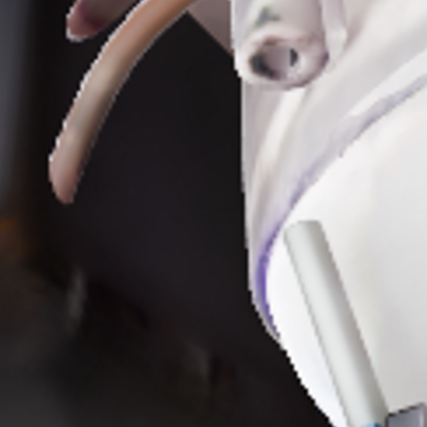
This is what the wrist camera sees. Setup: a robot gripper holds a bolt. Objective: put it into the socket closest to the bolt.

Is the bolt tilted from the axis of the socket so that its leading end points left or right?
left

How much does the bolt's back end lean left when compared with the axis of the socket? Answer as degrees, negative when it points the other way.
-14

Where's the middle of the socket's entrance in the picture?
(282, 63)

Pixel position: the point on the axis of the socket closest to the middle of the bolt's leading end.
(295, 223)

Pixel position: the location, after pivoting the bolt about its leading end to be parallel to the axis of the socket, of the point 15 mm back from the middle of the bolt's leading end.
(308, 320)

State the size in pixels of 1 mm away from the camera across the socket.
4.2

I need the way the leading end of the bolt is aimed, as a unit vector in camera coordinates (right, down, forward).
[-0.33, -0.89, 0.33]

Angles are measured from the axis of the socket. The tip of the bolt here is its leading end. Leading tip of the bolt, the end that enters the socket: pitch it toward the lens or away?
Away

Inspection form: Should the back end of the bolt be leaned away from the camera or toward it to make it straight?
The back end should be leaned 17° toward the camera.

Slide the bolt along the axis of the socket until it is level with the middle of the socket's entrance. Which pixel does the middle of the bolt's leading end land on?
(286, 65)

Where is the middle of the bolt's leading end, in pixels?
(300, 225)
